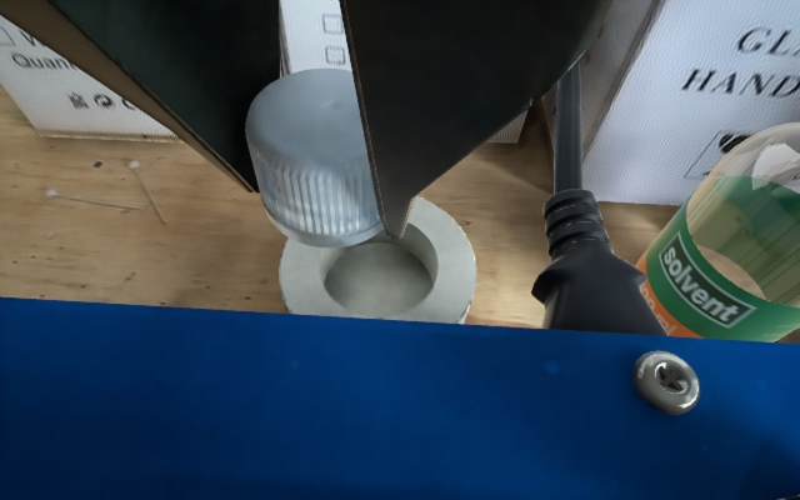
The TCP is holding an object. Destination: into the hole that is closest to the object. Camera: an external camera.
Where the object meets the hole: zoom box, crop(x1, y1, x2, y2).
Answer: crop(160, 60, 470, 370)
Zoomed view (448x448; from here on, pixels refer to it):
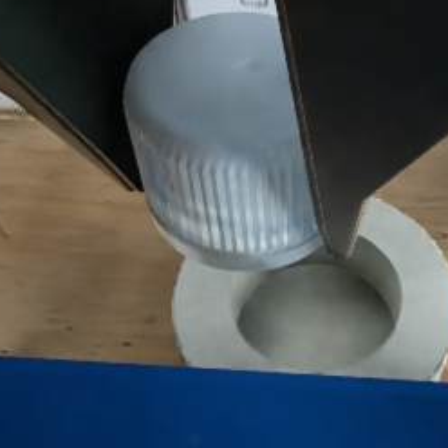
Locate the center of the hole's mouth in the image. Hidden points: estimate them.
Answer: [316, 293]
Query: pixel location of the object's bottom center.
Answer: [249, 191]
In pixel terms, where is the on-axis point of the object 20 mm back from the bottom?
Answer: [240, 96]
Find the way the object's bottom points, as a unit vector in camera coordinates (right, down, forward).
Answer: [-0.05, 0.57, 0.82]
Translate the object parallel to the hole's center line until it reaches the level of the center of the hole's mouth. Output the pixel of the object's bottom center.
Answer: [260, 287]
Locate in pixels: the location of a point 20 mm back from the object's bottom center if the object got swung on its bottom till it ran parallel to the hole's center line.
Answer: [238, 97]
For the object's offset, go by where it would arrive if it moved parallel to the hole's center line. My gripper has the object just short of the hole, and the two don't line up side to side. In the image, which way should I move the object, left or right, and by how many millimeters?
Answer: Right, 10.9 mm
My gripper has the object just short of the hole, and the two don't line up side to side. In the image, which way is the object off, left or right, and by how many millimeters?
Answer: Left, 10.9 mm
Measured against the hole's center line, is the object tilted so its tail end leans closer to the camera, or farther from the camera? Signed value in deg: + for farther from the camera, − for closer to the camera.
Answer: 1
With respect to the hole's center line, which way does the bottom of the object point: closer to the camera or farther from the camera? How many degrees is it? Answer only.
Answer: Closer, 1°
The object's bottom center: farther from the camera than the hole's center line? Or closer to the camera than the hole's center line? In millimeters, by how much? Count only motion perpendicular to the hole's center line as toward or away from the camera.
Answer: Farther, 2.1 mm
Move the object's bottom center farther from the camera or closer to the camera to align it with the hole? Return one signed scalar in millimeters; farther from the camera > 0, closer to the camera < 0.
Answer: -2.1
